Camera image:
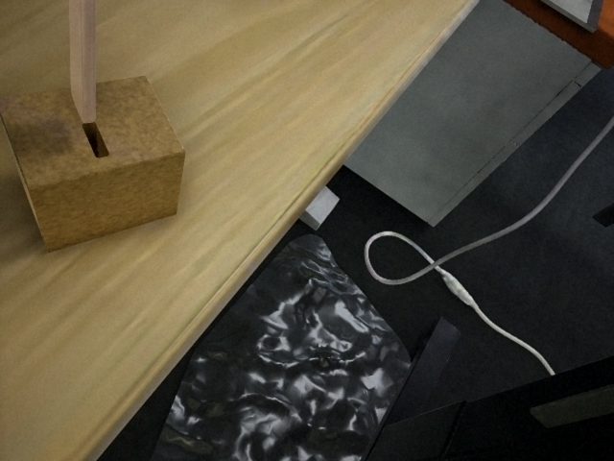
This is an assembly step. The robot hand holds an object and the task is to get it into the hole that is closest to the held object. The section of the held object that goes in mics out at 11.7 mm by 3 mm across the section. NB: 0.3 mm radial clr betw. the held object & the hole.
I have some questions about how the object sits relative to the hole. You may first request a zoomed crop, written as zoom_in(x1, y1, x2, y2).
zoom_in(0, 0, 220, 220)
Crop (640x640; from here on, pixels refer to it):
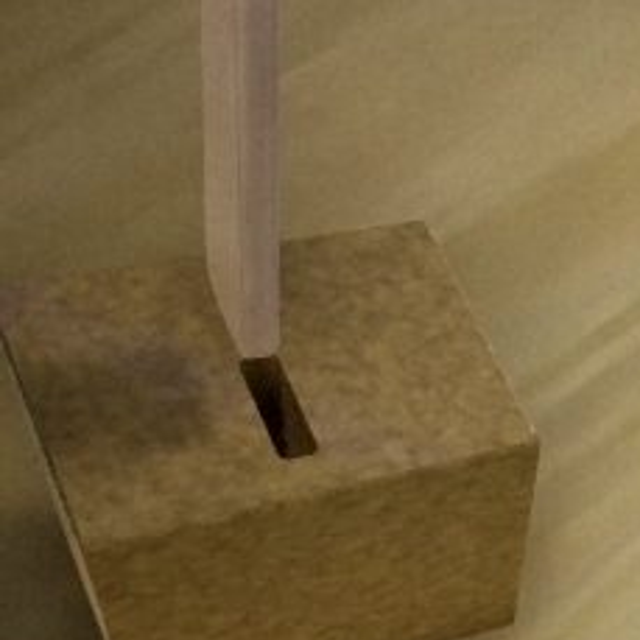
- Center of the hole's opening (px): (278, 406)
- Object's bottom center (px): (242, 321)
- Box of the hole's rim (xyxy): [238, 355, 318, 458]
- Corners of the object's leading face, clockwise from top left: (205, 277), (241, 274), (278, 365), (242, 369)
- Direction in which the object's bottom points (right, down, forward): [-0.36, 0.49, 0.79]

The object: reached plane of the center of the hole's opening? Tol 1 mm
No
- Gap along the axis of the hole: 9.1 mm
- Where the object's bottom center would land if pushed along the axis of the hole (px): (249, 386)

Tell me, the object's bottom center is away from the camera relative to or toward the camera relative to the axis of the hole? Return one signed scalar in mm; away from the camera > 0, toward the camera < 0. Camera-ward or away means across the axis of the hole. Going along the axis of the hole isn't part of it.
2.4

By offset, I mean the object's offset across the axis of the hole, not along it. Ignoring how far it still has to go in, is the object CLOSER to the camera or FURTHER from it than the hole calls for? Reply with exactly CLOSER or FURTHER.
FURTHER

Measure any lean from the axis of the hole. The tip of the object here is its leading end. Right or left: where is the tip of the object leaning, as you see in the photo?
left
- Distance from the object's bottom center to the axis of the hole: 3.3 mm
